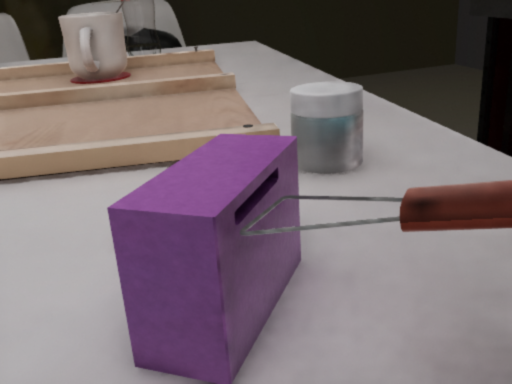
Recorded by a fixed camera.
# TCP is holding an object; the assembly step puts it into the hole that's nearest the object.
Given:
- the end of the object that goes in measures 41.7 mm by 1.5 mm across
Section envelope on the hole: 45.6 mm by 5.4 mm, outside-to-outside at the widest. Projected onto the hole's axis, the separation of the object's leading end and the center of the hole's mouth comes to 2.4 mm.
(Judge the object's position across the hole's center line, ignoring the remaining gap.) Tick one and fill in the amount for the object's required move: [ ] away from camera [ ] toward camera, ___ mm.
Away from camera, 2.3 mm
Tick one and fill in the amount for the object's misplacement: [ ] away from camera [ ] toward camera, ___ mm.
Toward camera, 2.3 mm
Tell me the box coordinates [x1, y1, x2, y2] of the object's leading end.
[236, 197, 282, 234]
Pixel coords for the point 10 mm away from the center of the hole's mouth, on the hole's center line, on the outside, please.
[286, 196]
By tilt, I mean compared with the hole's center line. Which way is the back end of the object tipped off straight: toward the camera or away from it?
The back end is tipped toward the camera.
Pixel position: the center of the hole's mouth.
[258, 194]
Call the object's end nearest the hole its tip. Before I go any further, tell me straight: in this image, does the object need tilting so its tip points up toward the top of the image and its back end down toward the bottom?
Yes
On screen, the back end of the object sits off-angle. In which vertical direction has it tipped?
Up
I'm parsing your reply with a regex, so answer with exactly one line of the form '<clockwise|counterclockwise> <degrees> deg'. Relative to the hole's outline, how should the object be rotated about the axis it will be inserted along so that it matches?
counterclockwise 5 deg
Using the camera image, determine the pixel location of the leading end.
[261, 213]
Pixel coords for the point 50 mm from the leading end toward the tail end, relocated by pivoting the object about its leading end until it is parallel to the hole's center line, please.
[413, 226]
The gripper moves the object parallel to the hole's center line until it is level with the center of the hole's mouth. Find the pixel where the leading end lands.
[255, 213]
